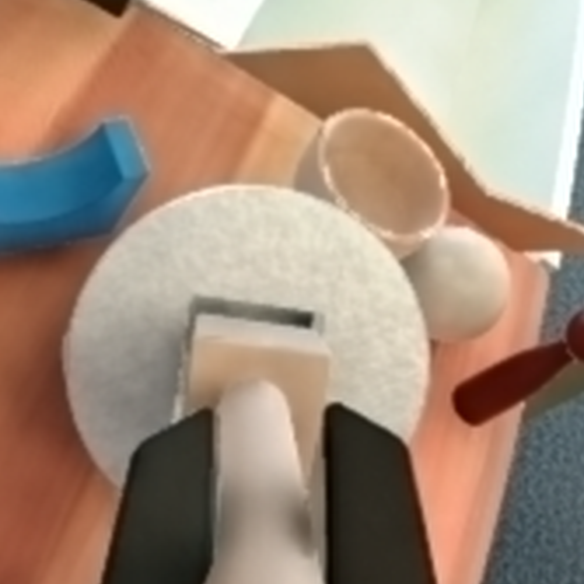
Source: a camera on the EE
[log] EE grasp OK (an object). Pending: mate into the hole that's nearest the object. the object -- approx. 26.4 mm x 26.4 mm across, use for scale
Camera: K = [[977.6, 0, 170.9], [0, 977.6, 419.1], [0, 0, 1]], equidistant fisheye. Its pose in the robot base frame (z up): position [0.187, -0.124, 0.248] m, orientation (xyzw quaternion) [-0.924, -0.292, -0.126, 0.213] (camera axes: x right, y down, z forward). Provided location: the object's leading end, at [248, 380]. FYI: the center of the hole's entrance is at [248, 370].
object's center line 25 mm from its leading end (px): [251, 404]
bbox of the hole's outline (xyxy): [172, 294, 326, 445]
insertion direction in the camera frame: [0.05, -0.24, 0.97]
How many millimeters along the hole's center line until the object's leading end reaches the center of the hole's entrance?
Can't tell exactly when looking along the axis: about 0 to 21 mm. A look from the side would help.
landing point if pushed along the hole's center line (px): [248, 378]
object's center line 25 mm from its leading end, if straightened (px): [252, 406]
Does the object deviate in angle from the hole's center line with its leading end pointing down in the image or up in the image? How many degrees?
0.7 deg down
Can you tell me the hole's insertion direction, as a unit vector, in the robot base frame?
[0.00, 0.65, -0.76]
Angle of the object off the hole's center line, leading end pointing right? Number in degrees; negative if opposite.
0.2
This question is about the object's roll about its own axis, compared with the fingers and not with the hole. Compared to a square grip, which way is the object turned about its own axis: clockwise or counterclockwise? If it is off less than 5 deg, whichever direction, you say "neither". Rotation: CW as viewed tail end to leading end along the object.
clockwise
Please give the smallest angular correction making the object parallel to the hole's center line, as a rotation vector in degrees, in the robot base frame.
[0, 0, 0]
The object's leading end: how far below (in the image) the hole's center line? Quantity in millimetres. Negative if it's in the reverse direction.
1.8
